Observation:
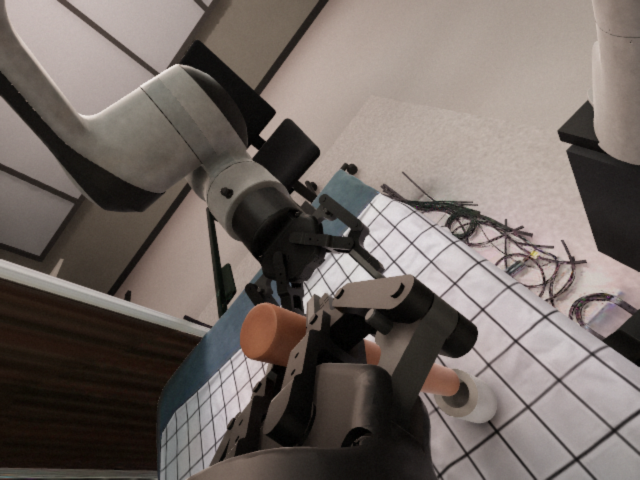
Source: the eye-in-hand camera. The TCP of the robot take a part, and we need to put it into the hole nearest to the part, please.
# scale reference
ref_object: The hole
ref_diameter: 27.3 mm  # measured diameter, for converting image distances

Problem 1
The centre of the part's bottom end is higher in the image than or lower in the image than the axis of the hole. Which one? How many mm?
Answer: Higher, 6 mm

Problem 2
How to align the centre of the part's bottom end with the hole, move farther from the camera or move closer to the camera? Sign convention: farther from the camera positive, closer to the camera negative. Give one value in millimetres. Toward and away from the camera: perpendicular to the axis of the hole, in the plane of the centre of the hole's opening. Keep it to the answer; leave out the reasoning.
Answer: -8

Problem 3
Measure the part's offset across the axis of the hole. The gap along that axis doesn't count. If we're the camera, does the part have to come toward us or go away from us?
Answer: toward us

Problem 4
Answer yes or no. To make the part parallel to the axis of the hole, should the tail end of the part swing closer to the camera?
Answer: No

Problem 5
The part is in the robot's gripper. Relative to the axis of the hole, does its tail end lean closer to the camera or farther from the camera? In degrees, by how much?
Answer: Closer, 5 degrees

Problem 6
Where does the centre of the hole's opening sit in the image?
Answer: (454, 392)

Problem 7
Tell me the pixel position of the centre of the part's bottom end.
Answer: (446, 381)

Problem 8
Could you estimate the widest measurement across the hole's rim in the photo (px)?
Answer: 32 px

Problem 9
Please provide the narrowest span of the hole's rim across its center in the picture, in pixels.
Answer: 27 px

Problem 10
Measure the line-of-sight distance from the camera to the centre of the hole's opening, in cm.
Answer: 36.3 cm

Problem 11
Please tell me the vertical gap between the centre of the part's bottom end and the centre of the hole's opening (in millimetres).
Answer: 3 mm

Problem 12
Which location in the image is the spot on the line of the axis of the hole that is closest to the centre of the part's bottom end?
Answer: (453, 391)

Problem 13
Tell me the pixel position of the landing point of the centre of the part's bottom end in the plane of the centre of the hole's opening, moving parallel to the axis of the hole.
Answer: (447, 382)
